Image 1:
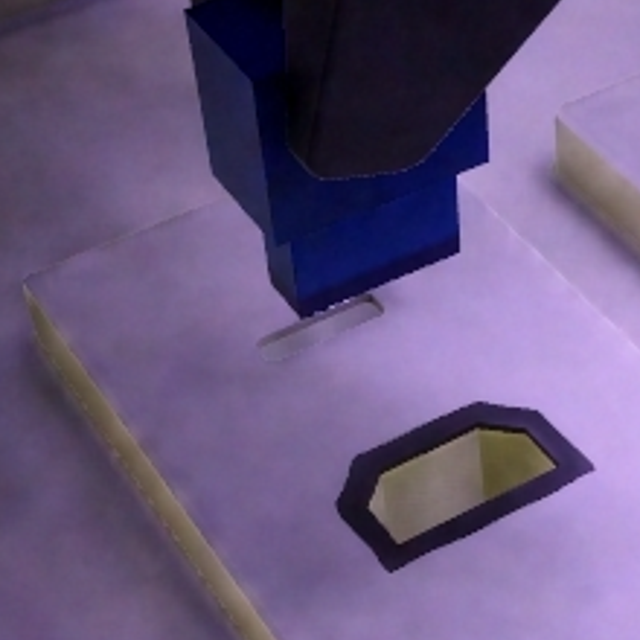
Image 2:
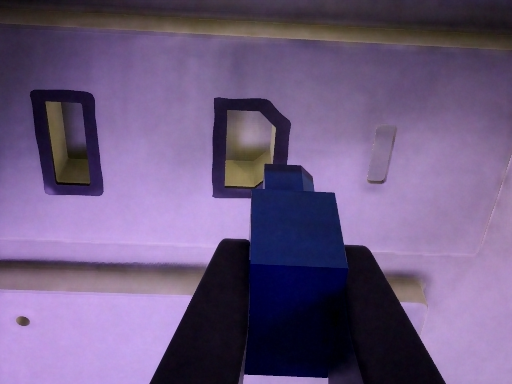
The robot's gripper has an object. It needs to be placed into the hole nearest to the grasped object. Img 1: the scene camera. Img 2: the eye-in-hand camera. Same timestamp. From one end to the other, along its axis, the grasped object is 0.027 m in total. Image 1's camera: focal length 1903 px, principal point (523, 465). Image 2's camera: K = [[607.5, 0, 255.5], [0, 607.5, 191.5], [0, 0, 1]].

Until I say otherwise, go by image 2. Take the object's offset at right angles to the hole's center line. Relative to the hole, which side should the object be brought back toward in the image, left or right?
Left
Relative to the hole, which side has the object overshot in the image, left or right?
Right
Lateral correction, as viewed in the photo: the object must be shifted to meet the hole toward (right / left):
Left
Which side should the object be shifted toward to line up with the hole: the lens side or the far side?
the far side
